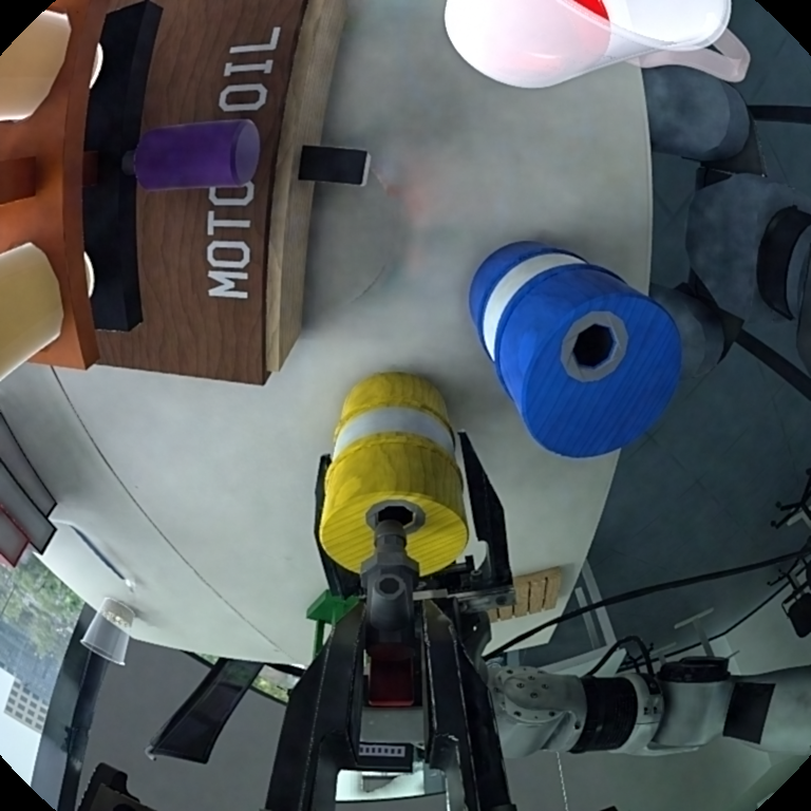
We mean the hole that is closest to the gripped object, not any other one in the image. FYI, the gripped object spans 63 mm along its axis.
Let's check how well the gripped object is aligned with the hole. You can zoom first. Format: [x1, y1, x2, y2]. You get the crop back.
[280, 480, 460, 660]
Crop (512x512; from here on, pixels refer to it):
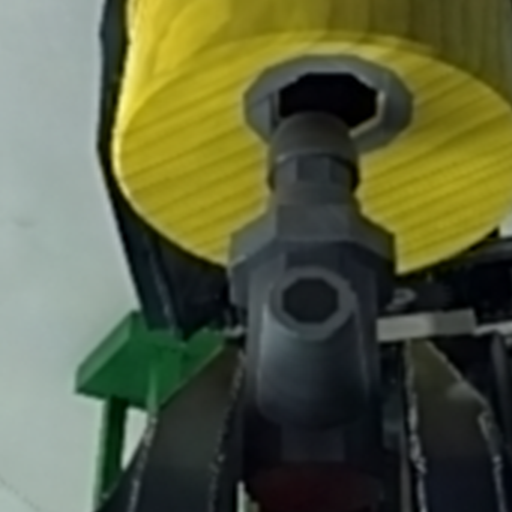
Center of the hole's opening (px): (328, 109)
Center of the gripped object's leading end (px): (313, 135)
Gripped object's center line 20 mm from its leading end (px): (313, 258)
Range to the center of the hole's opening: 13.7 cm
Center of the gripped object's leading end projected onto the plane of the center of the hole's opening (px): (313, 124)
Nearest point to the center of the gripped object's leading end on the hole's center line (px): (328, 120)
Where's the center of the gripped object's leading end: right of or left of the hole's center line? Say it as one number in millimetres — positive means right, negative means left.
-1.9
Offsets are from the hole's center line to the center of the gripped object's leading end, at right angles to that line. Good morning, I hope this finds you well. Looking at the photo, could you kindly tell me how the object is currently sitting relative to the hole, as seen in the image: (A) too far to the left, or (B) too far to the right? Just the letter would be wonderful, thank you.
A
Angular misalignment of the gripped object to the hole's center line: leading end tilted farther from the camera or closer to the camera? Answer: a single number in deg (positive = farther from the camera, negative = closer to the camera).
5
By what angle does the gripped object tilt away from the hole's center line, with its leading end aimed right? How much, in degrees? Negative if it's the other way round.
0
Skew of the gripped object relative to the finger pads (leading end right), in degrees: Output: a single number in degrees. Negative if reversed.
0
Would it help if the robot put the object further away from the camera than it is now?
No
